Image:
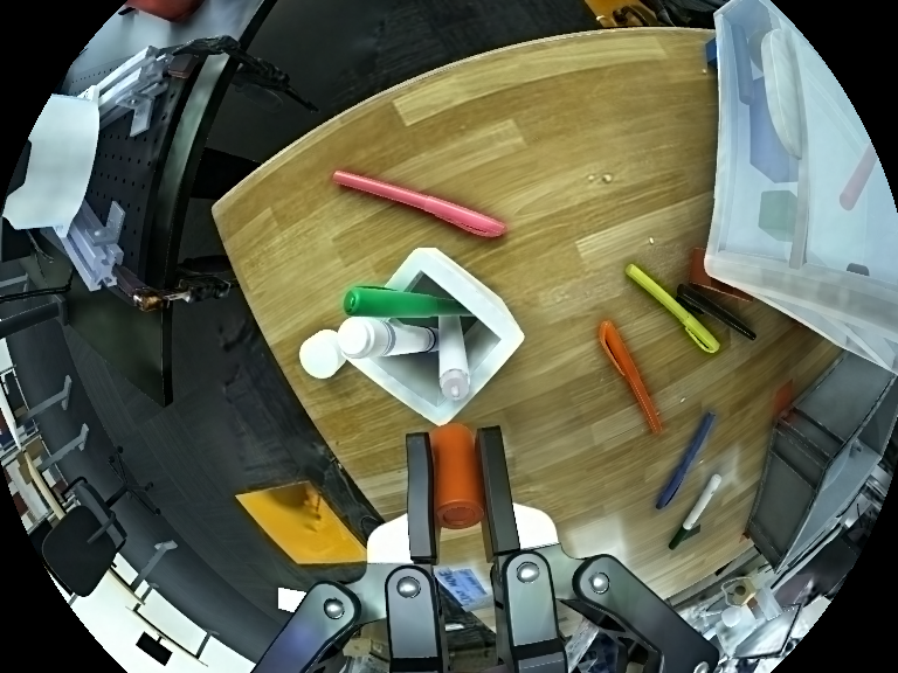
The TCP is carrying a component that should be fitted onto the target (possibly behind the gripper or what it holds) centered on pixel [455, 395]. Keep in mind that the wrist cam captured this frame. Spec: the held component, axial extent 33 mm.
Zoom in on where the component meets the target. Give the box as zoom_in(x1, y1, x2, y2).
zoom_in(350, 350, 510, 510)
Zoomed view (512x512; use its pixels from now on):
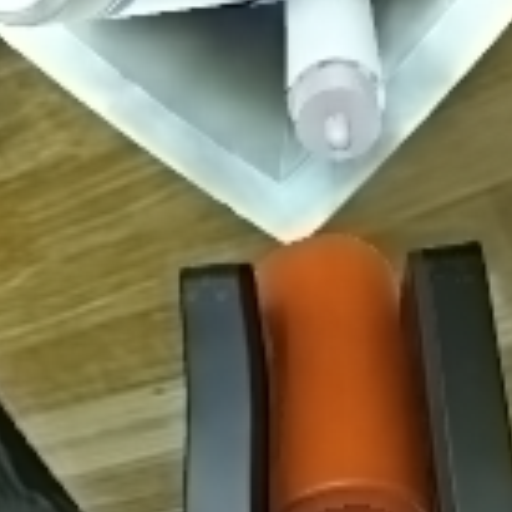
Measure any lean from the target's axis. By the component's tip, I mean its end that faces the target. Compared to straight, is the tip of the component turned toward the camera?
Yes
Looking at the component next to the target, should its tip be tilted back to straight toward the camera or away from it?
Its tip should be tilted back away from the camera.
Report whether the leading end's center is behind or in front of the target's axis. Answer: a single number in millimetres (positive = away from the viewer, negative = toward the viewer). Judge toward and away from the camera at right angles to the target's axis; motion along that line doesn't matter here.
2
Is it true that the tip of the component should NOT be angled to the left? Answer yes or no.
yes
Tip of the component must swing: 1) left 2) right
2
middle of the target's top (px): (339, 144)
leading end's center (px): (323, 289)
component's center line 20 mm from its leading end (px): (338, 426)
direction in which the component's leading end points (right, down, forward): [-0.06, -0.39, 0.92]
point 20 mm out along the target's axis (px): (335, 220)
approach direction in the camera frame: [0.04, -0.28, 0.96]
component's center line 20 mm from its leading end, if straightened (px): (316, 409)
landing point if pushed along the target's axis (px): (331, 158)
